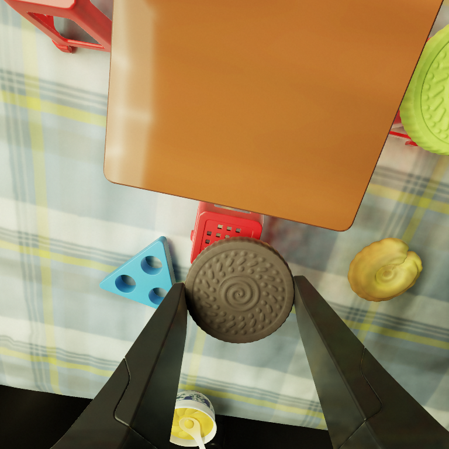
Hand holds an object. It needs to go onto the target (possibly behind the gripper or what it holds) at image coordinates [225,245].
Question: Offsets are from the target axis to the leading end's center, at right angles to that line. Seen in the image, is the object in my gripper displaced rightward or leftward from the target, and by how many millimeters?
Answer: Rightward, 6.1 mm

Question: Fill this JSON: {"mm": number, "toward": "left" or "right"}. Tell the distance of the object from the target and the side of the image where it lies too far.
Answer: {"mm": 6.1, "toward": "right"}

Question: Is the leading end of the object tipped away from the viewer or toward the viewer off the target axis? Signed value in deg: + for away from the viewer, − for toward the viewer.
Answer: 9

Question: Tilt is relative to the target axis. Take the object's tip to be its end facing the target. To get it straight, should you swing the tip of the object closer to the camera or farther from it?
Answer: closer

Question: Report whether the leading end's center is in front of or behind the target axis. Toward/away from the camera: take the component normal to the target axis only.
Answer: Behind

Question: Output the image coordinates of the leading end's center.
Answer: (239, 286)

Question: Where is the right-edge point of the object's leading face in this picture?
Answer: (292, 287)

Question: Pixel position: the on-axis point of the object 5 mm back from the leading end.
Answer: (239, 291)

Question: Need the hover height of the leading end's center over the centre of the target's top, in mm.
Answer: 6.5

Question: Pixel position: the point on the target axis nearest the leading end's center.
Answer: (224, 252)

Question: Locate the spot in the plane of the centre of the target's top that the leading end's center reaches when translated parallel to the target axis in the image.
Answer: (238, 278)
